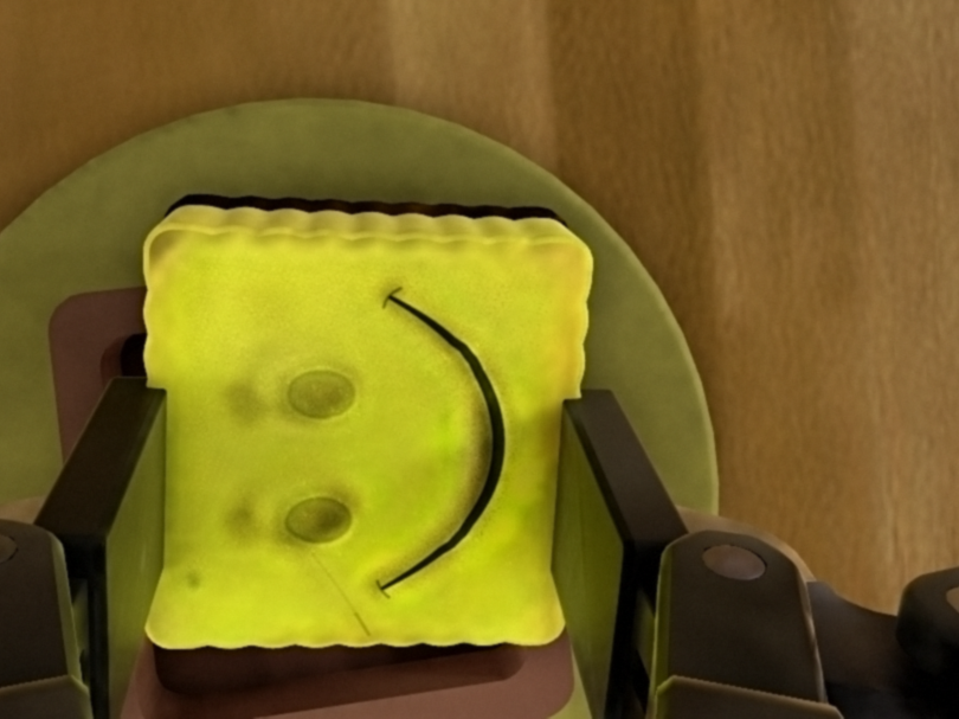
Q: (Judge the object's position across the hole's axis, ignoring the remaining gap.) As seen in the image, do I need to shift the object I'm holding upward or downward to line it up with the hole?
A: downward
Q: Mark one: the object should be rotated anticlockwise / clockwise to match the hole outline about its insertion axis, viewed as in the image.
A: anticlockwise
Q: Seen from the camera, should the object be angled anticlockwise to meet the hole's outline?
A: Yes
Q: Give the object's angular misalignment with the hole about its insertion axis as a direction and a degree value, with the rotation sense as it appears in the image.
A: clockwise 8.1 deg
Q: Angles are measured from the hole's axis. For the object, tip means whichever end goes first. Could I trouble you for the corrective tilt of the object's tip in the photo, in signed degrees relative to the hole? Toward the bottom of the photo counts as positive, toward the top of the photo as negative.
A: +10.6°
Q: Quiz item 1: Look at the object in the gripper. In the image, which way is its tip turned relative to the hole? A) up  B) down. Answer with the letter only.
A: A
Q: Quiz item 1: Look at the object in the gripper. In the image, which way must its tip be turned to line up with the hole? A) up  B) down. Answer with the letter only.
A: B
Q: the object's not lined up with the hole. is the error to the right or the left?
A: to the right
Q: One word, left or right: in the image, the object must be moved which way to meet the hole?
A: left
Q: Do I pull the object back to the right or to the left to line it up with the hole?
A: left
